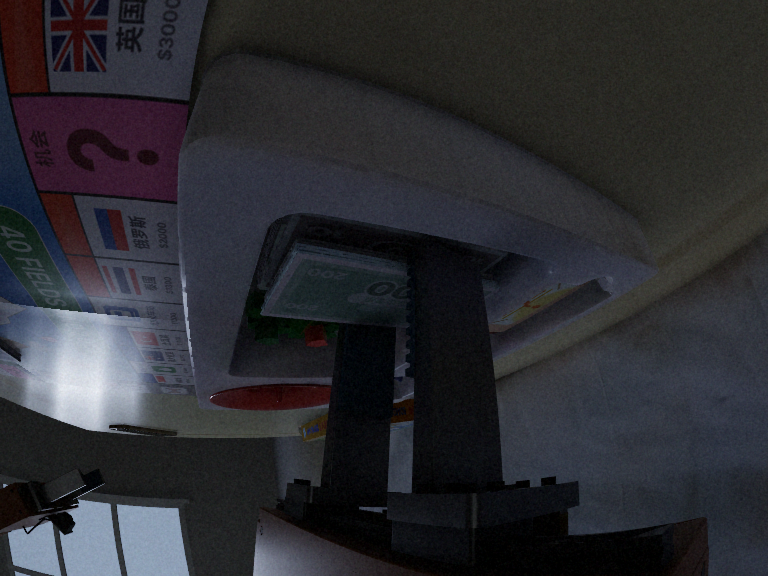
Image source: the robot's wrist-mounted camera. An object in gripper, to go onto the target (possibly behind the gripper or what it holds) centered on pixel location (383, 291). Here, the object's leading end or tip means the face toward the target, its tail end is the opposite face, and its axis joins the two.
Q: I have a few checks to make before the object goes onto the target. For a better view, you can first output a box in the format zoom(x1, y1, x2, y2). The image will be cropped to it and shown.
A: zoom(140, 50, 570, 480)
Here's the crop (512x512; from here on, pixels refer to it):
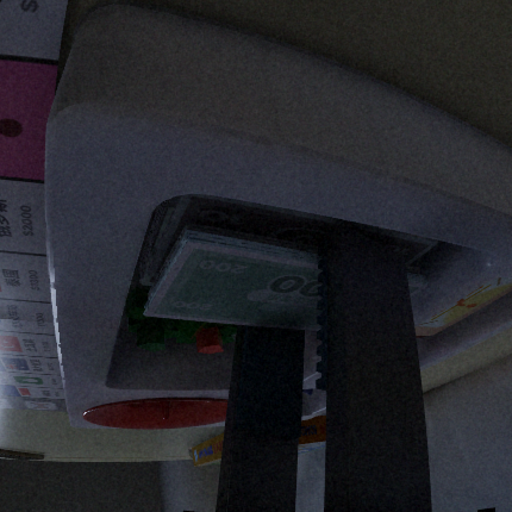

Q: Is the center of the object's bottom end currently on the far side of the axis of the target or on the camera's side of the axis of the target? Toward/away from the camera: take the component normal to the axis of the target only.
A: Camera's side

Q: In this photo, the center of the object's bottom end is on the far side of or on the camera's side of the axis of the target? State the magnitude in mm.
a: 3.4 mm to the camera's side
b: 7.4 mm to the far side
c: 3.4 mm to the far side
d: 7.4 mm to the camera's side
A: a

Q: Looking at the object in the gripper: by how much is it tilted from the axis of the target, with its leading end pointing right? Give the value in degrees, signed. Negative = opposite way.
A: -0.3

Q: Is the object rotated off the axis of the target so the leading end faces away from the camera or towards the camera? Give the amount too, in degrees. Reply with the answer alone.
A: Away, 1.0 degrees

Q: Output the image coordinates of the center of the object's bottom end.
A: [292, 290]

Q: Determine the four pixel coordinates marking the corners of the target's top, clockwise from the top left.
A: [186, 228], [423, 272], [350, 320], [146, 302]

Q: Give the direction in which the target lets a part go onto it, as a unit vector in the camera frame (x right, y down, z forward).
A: [-0.15, -0.88, 0.44]

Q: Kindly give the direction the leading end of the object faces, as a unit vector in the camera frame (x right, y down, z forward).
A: [-0.16, -0.88, 0.46]

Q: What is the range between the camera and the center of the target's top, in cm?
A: 12.9 cm

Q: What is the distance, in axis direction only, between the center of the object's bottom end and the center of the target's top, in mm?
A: 2.9 mm

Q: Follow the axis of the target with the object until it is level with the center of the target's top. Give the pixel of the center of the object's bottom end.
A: [290, 282]
